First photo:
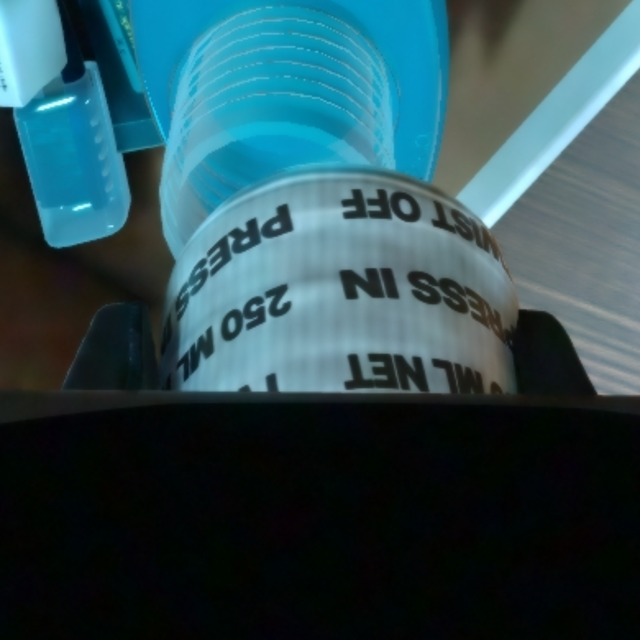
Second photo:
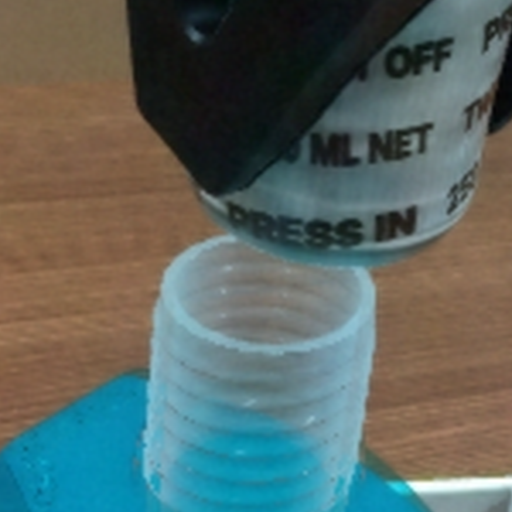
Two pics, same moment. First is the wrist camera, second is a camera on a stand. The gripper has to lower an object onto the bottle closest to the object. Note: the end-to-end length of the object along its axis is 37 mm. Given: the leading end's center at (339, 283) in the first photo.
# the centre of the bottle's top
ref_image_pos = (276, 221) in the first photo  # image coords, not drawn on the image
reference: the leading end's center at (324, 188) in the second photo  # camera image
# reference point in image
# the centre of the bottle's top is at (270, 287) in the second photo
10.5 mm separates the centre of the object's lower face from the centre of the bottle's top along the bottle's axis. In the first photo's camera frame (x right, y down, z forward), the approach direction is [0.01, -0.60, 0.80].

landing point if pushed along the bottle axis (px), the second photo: (314, 267)
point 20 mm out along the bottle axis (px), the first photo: (266, 348)
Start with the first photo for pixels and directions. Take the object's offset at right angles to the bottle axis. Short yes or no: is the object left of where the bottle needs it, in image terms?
No
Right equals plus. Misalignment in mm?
6.5 mm
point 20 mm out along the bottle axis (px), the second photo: (287, 128)
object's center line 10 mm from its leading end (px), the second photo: (339, 111)
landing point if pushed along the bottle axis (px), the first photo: (340, 220)
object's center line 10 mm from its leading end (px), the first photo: (340, 357)
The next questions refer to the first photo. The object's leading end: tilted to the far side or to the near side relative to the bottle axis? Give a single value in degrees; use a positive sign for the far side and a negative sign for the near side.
-5
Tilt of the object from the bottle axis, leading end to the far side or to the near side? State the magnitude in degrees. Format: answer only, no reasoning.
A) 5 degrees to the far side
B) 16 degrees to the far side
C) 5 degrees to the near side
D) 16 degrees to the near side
C
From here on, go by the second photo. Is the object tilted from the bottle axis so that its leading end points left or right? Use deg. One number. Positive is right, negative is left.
-4
